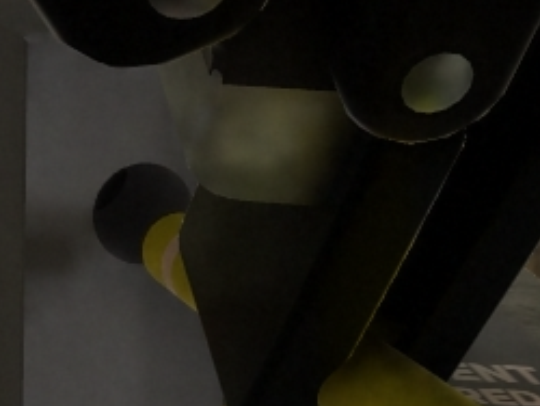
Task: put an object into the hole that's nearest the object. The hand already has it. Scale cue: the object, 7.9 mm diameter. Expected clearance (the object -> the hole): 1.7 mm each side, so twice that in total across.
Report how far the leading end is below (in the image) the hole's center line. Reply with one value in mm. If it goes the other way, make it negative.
1.7
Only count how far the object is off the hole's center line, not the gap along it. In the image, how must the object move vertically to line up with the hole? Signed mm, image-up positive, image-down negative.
+1.7 mm
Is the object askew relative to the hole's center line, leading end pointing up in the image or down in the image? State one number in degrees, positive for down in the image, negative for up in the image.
0.4
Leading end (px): (172, 244)
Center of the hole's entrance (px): (143, 214)
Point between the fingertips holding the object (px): (304, 332)
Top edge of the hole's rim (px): (139, 162)
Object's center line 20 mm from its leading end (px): (245, 297)
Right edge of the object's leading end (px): (206, 239)
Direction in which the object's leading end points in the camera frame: [-0.51, -0.35, 0.79]
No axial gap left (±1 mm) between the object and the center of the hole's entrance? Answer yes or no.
No
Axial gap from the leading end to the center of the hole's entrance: 6.8 mm
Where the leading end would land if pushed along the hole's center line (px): (150, 228)
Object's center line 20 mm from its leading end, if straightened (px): (245, 298)
